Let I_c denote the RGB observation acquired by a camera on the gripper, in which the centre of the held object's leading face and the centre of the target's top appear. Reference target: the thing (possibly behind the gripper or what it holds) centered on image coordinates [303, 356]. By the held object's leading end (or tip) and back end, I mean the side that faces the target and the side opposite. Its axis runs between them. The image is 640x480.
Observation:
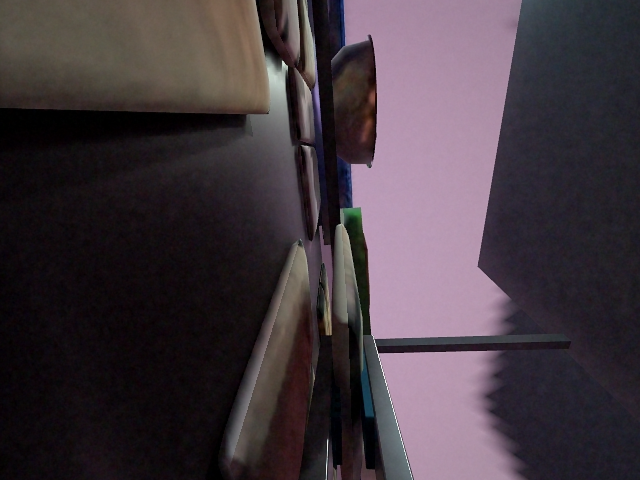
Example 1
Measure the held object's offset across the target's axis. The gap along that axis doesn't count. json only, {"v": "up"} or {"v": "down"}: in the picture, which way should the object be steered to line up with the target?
{"v": "down"}
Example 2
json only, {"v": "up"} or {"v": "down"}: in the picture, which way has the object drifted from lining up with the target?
{"v": "up"}
